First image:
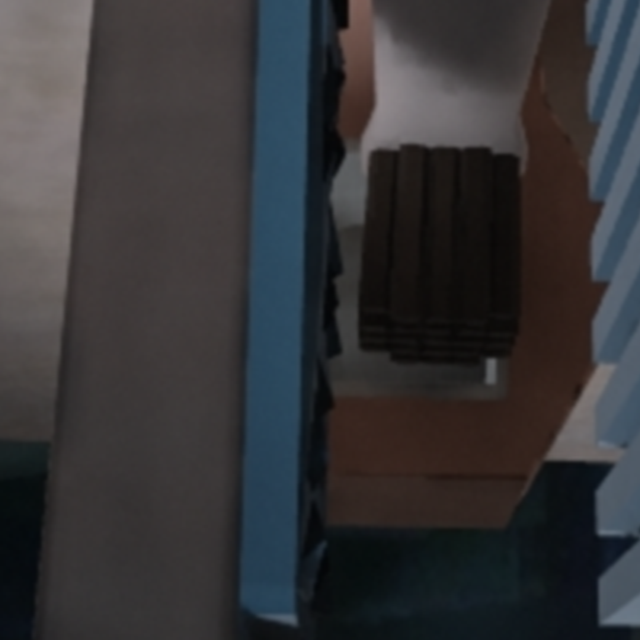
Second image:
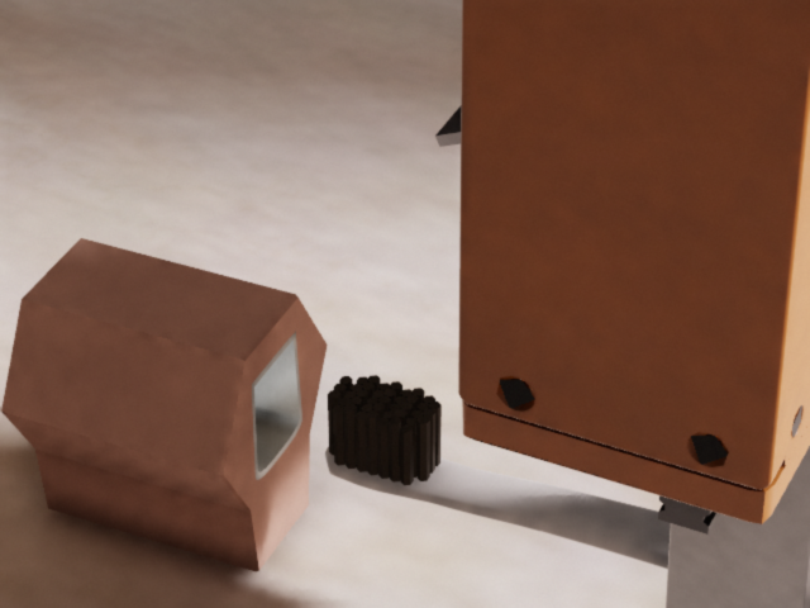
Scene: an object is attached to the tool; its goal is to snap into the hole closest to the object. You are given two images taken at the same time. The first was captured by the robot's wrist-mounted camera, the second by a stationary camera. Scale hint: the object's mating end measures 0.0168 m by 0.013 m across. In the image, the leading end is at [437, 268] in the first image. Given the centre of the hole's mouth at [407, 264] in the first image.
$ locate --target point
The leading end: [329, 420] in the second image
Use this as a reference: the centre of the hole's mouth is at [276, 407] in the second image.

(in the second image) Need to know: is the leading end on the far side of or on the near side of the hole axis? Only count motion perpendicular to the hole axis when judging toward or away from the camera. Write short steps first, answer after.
The second image: leading end at [329, 420], hole at [276, 407]
The first image: leading end at [437, 268], hole at [407, 264]
Let g be the gap along the axis, d the offset away from the second image's camera, and s the offset downward in the second image
s ≈ -0.4 mm
In the second image it looks 9.7 mm out along the axis: 0.92 g + 0.38 d = 9.7
In the first image it looks 2.5 mm across the axis (right is positive): -0.73 d + 0.68 s = 2.5
Solving: g = 12.1 mm, d = -3.8 mm
So: Near side

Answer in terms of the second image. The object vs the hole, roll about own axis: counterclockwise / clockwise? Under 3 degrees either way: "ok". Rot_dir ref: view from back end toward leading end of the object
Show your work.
Across its leading end, its midline runs from [328, 383] to [330, 455]
Matched to the hole, that would run from [328, 384] to [330, 455]
So it's rolled about 1° clockwise
So: ok

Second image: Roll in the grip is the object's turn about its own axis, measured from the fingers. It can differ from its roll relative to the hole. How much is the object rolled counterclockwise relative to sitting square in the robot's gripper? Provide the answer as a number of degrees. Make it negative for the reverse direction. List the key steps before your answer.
Across its leading end, its midline runs from [328, 383] to [330, 455]
Square in the fingers, that would run from [327, 384] to [330, 454]
So it's rolled about 2° clockwise
So: -2
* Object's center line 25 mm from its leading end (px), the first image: [445, 192]
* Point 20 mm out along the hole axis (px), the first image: [407, 211]
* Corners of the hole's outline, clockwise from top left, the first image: [314, 149], [502, 152], [502, 384], [307, 381]
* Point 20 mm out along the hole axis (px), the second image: [375, 435]
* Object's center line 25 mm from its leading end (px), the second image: [455, 457]
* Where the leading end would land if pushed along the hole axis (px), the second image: [269, 403]
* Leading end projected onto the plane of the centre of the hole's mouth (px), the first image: [435, 297]

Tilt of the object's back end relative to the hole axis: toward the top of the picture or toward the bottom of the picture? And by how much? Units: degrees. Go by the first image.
0 degrees
